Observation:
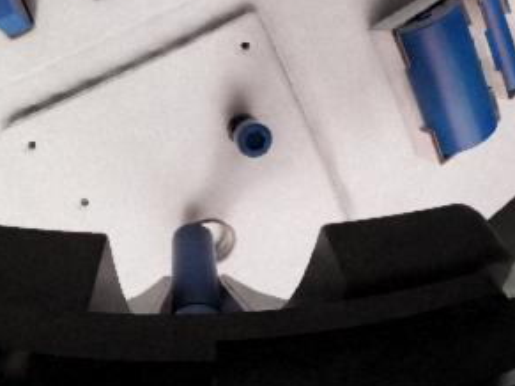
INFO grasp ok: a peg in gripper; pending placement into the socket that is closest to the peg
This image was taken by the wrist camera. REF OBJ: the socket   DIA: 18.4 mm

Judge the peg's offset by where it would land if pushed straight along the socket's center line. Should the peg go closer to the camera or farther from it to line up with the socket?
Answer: Farther
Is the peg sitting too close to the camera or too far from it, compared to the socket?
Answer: Too close
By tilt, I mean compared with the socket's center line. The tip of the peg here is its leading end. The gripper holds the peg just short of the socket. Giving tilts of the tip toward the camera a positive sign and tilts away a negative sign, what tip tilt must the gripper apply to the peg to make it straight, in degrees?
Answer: -3°
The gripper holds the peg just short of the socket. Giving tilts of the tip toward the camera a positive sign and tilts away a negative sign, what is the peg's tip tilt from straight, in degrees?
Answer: +3°
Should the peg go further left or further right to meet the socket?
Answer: right
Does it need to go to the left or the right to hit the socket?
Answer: right
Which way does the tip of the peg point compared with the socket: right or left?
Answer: Right
